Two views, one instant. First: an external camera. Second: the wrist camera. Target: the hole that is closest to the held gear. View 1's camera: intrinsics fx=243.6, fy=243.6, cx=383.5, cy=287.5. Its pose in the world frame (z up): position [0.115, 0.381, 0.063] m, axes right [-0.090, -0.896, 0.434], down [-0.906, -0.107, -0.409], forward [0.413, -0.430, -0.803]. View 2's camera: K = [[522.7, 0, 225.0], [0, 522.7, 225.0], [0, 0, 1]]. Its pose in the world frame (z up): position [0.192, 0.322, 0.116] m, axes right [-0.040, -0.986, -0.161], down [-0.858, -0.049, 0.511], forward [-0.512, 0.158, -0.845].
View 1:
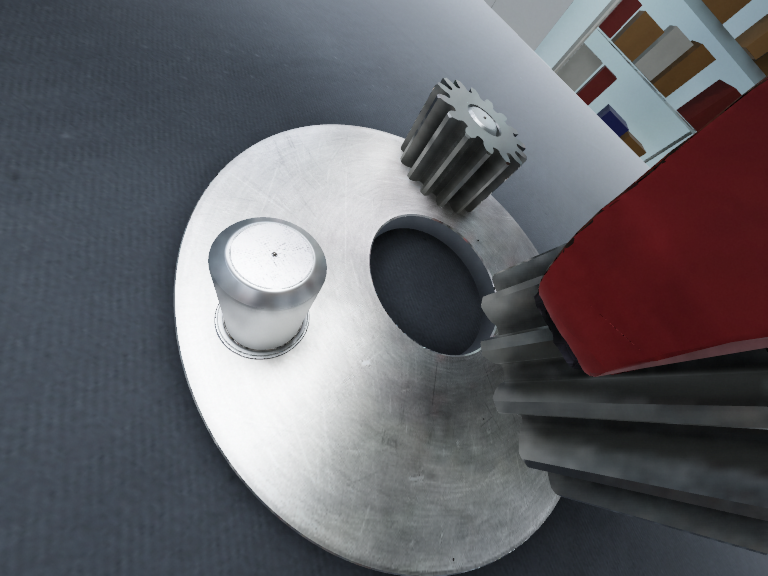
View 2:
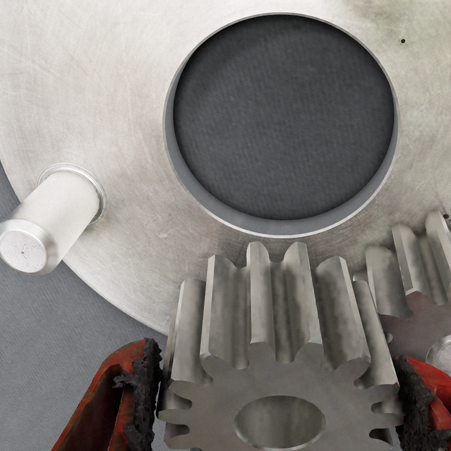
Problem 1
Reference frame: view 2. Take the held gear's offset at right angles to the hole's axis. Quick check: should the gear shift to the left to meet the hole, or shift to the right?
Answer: It should shift to the left.
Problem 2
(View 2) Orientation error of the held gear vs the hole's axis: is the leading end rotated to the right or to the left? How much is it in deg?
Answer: 8 degrees left
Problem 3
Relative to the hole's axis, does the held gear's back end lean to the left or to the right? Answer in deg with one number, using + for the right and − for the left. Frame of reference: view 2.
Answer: 8
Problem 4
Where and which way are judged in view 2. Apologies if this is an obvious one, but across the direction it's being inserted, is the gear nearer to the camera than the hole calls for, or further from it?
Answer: further
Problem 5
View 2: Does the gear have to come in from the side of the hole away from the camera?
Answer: Yes
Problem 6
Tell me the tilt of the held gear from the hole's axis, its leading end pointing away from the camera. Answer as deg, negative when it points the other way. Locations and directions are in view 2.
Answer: -2
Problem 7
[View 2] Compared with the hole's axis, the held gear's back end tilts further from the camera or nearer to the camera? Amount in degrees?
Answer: 2 degrees further
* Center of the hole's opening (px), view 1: (440, 277)
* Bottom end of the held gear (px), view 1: (546, 364)
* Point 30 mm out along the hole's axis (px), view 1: (520, 220)
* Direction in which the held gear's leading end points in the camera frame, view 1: [-0.55, 0.34, 0.76]
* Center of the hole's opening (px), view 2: (277, 138)
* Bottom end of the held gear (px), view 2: (272, 320)
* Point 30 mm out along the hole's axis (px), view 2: (263, 203)
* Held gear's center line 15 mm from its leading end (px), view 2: (276, 377)
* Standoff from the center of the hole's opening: 23.5 mm
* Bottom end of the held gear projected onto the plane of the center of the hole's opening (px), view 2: (280, 257)
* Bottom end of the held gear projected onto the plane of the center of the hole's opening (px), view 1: (465, 377)
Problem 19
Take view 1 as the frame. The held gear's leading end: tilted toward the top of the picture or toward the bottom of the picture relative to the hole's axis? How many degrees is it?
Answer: 6 degrees up
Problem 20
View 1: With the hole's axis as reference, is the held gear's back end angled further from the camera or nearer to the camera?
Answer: Further
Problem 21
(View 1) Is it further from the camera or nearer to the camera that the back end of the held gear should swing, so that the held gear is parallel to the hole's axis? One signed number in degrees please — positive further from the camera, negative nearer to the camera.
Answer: -6
